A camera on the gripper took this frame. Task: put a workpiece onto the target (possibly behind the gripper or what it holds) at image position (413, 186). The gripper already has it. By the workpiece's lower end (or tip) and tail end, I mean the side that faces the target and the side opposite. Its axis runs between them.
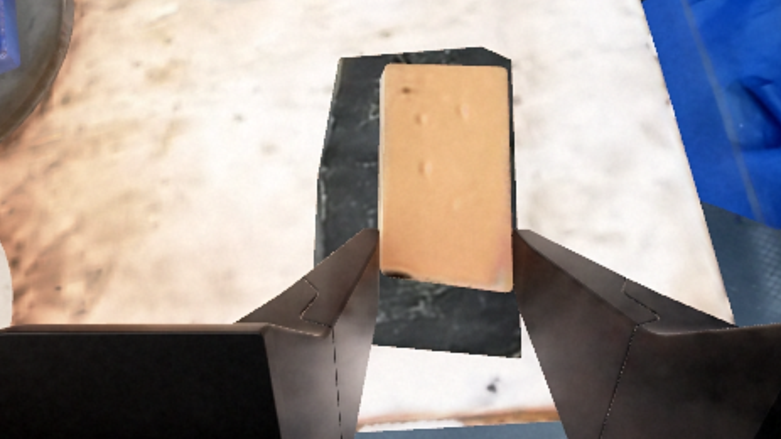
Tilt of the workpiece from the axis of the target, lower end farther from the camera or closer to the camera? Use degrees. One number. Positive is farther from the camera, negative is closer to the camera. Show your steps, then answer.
Lower end at (437, 175)
10 mm back along its center line: (442, 165)
If it were straight, that would be at (435, 162)
The difference has a component of 4.4 px closer to the camera
At about 3.44 px/mm, that's 4.4 / 3.44 = 1.3 mm
Its tail end leans asin(1.3 / 10) = 7° that way, so its lower end points farther from the camera
Final answer: 7
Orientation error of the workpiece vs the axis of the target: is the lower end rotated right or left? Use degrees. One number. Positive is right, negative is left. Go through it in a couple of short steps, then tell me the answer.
Lower end at (437, 175)
10 mm back along its center line: (442, 165)
If it were straight, that would be at (435, 162)
The difference has a component of 5.9 px right
At about 3.7 px/mm, that's 5.9 / 3.7 = 1.6 mm
Its tail end leans asin(1.6 / 10) = 9° that way, so its lower end points left
Final answer: -9
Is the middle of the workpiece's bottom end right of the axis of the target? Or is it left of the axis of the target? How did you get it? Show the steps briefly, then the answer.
Lower end at (437, 175), target at (413, 186)
Gap along the axis ≈ 19.7 mm
Pushed straight on, it lands at (439, 196)
Its miss has a component of 23.6 px right
Scale that way ≈ 2.94 px/mm
Offset = 23.6 / 2.94 = 8.0 mm
Final answer: right
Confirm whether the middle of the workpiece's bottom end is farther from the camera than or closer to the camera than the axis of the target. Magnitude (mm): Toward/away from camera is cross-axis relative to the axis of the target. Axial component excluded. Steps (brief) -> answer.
Lower end at (437, 175), target at (413, 186)
Gap along the axis ≈ 19.7 mm
Pushed straight on, it lands at (439, 196)
Its miss has a component of 14.5 px closer to the camera
Scale that way ≈ 2.78 px/mm
Offset = 14.5 / 2.78 = 5.2 mm
Final answer: 5.2 mm closer
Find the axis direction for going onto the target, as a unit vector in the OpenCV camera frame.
[0.11, 0.25, 0.96]
